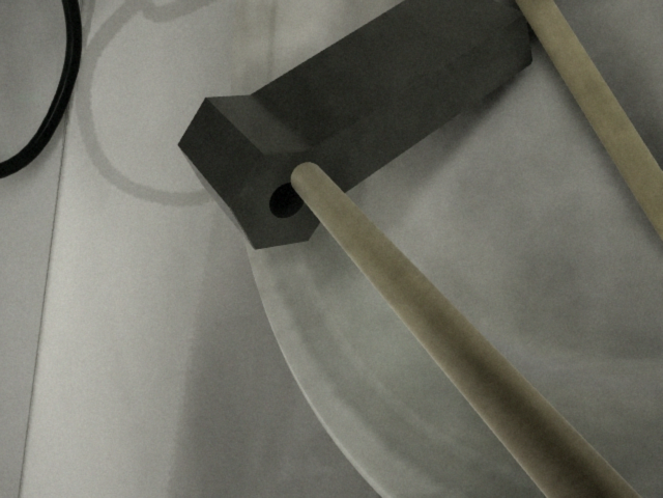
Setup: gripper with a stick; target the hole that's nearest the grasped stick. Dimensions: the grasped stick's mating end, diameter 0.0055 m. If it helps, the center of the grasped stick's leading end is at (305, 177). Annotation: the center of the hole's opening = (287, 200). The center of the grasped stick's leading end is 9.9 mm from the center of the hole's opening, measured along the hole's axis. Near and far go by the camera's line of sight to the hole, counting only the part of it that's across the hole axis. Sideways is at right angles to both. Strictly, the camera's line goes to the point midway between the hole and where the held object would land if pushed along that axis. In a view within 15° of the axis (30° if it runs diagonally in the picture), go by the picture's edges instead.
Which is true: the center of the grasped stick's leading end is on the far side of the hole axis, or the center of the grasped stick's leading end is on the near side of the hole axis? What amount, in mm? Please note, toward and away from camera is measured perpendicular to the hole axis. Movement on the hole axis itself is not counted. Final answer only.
Near side, 8.7 mm
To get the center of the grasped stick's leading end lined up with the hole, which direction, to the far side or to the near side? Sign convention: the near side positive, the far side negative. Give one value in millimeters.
-8.7
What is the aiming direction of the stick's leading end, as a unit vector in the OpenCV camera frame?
[-0.33, -0.42, 0.84]
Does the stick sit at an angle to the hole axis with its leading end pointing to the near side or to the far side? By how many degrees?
Far side, 11.9°
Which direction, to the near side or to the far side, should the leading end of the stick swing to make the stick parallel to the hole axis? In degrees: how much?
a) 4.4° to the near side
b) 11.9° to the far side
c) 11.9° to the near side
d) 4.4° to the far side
c
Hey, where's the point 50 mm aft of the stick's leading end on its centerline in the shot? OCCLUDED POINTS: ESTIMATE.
(445, 334)
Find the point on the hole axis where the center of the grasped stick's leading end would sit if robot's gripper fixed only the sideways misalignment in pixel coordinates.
(312, 226)
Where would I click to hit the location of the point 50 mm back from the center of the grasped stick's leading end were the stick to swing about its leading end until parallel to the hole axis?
(502, 362)
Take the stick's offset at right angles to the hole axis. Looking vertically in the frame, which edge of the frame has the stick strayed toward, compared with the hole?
The top edge
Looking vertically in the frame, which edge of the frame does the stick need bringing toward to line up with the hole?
The bottom edge
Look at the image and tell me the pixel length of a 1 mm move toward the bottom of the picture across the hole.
5.4
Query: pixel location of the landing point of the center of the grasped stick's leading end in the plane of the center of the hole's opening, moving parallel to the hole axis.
(280, 152)
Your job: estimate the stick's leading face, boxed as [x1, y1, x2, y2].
[289, 161, 321, 192]
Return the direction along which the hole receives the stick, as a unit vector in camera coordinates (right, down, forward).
[-0.48, -0.50, 0.72]
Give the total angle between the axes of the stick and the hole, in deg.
12.2°
